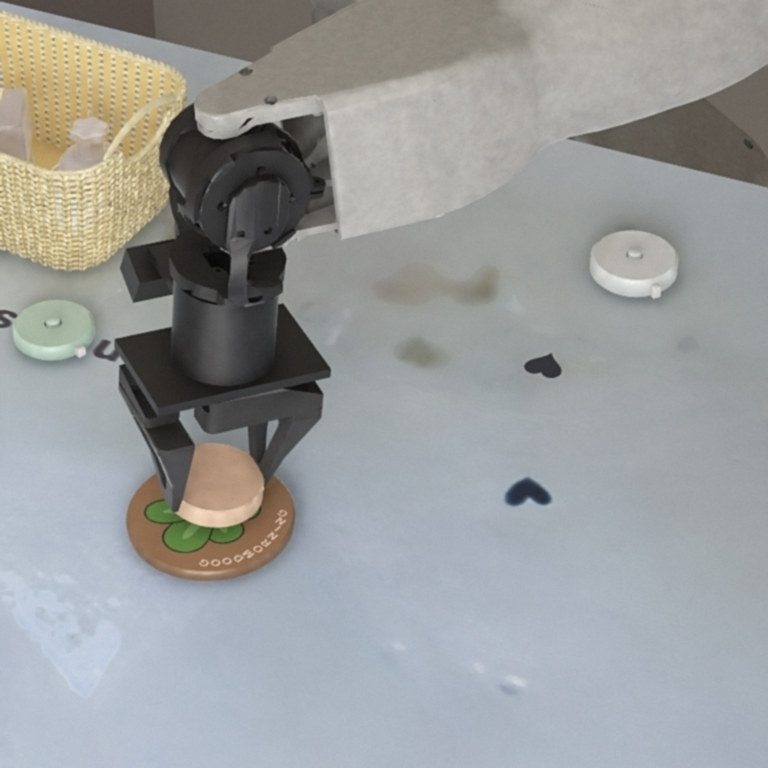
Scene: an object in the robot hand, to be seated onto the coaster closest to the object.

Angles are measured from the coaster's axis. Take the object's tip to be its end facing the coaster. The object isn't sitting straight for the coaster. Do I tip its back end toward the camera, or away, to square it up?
Away

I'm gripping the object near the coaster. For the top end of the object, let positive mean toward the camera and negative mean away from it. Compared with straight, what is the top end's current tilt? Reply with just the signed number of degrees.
3

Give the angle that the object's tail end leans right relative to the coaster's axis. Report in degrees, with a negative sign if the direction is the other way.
+6

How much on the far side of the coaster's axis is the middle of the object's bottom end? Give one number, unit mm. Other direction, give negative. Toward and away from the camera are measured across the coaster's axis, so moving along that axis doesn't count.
+9.6

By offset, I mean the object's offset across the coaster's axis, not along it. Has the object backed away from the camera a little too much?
Yes

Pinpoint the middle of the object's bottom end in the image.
x=213, y=493

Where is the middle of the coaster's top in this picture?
x=210, y=512

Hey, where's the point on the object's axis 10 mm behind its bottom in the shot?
x=214, y=481

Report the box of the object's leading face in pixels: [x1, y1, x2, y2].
[164, 459, 262, 529]

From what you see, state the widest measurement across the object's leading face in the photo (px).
99 px

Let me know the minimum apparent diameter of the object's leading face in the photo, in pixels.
70 px

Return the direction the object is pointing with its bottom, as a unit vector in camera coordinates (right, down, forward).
[-0.12, 0.73, 0.67]

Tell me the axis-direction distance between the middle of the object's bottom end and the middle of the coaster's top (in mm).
5.8 mm

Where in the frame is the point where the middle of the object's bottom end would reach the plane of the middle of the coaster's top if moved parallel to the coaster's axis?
x=213, y=500

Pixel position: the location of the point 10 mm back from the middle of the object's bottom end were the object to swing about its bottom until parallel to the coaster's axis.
x=212, y=480

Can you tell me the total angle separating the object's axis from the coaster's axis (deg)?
7°

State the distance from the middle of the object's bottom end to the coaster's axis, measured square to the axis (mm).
9.9 mm
